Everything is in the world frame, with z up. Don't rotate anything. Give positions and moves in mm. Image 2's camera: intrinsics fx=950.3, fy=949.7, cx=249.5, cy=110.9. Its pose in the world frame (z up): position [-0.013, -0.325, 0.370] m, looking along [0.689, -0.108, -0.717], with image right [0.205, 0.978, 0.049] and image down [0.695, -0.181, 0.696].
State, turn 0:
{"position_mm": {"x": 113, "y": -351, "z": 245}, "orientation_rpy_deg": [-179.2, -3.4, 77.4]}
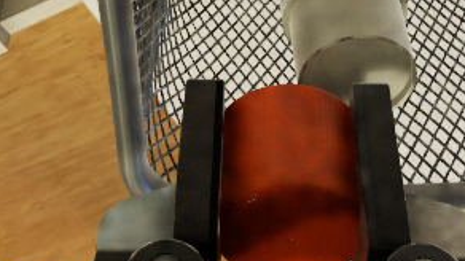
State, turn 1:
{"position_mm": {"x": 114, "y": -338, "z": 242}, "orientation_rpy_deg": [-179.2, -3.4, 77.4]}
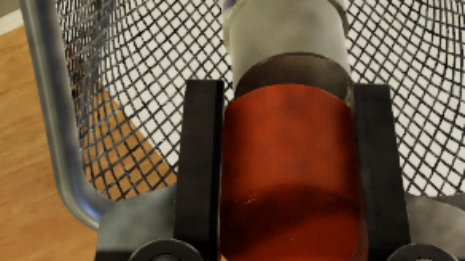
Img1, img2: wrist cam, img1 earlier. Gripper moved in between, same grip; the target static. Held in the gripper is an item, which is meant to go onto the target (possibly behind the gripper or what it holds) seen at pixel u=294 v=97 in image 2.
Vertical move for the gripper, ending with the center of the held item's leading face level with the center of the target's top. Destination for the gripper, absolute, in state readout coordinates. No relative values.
{"x": 114, "y": -338, "z": 233}

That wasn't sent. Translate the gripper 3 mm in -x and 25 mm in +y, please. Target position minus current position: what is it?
{"x": -3, "y": 25, "z": 0}
